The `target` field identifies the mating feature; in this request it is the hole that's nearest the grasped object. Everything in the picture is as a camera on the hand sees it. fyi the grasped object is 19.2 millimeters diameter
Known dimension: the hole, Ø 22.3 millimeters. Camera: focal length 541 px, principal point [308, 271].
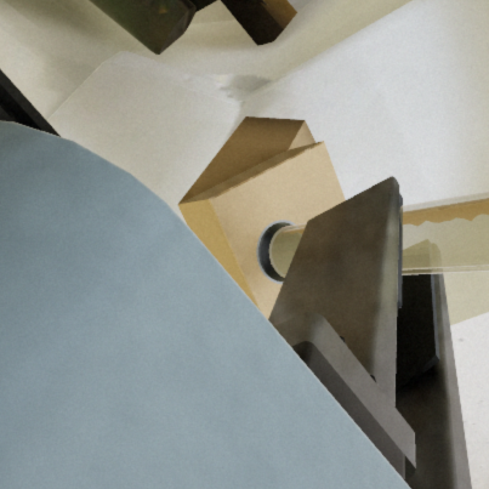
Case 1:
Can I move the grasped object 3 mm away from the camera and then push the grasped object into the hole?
No. Swing the grasped object's tail end 3° down in the image, pivoting on its leading end. Then make that move, and push it straight in.
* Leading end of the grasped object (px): [291, 252]
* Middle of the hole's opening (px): [283, 252]
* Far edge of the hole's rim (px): [307, 252]
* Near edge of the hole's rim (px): [258, 252]
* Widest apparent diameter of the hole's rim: 60 px
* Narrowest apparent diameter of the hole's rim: 48 px
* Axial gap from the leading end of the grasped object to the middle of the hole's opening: 9 mm
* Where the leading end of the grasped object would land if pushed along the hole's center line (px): [276, 252]
